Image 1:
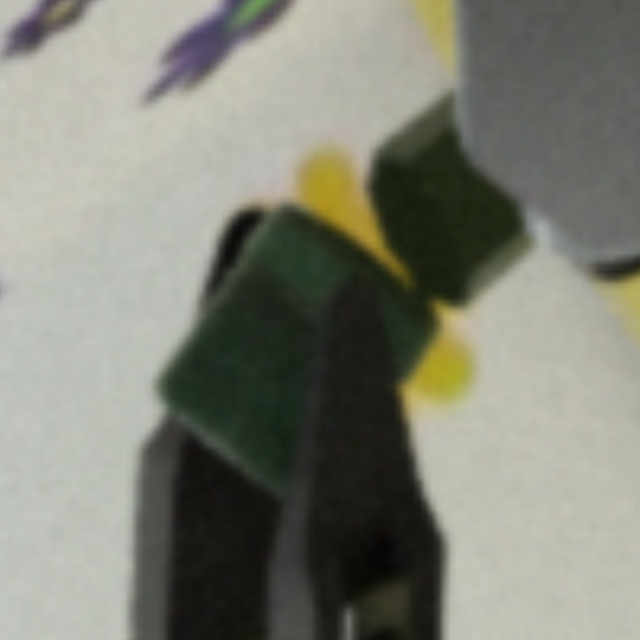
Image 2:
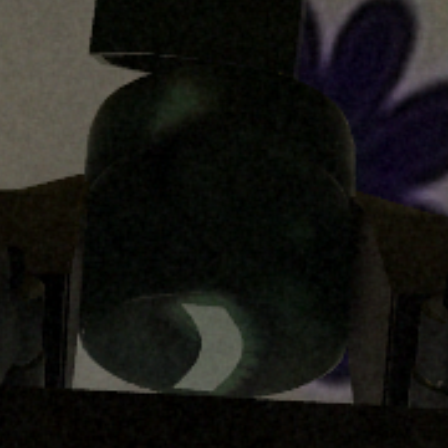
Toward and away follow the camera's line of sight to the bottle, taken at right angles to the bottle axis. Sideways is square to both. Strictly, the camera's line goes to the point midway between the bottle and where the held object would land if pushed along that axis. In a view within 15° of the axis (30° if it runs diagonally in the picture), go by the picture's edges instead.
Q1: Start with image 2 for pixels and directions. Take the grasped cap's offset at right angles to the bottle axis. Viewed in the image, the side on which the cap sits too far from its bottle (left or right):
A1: Right

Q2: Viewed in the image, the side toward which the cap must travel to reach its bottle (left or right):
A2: Left

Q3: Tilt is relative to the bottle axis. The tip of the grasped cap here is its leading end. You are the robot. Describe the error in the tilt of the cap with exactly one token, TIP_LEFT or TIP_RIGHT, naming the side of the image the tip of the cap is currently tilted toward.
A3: TIP_LEFT

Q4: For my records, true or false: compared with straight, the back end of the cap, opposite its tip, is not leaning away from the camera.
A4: True

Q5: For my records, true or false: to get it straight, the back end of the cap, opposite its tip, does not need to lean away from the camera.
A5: False
